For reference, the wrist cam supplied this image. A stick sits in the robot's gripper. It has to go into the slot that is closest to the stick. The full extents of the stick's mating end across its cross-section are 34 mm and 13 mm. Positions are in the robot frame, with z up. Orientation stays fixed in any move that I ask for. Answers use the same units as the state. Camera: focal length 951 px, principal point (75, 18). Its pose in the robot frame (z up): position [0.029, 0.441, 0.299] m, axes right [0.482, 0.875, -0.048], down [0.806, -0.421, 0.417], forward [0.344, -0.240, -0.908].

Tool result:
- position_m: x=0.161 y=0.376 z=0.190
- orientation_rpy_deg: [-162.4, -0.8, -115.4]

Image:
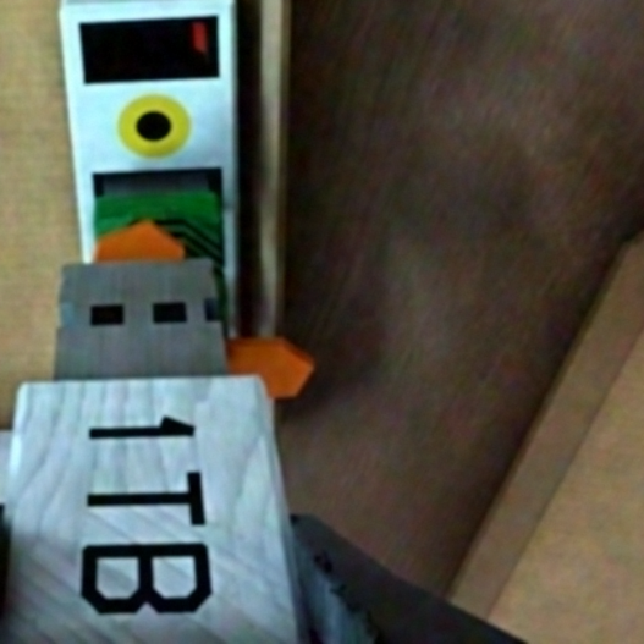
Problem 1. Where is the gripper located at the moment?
x=0.161 y=0.376 z=0.190

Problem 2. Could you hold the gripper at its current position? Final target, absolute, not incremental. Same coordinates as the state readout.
x=0.161 y=0.376 z=0.190

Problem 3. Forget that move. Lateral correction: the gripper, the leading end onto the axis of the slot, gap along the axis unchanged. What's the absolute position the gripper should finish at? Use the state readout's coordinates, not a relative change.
x=0.152 y=0.386 z=0.190
